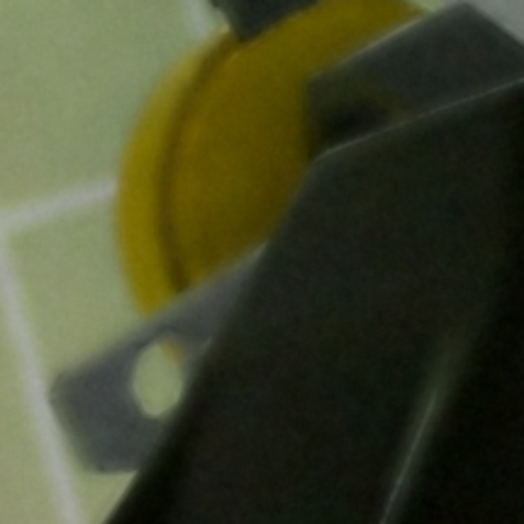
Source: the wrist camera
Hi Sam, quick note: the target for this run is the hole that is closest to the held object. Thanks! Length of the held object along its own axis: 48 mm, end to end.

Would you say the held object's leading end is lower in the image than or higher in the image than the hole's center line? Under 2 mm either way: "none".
none
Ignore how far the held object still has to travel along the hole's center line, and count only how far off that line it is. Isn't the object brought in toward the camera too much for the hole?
Yes
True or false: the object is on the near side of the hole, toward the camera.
True
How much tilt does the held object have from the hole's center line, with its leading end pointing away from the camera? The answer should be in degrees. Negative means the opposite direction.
-7
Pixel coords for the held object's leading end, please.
[190, 368]
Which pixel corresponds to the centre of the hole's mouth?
[174, 377]
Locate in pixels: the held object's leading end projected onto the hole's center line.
[235, 375]
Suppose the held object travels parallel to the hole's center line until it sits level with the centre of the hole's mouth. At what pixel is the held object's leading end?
[132, 371]
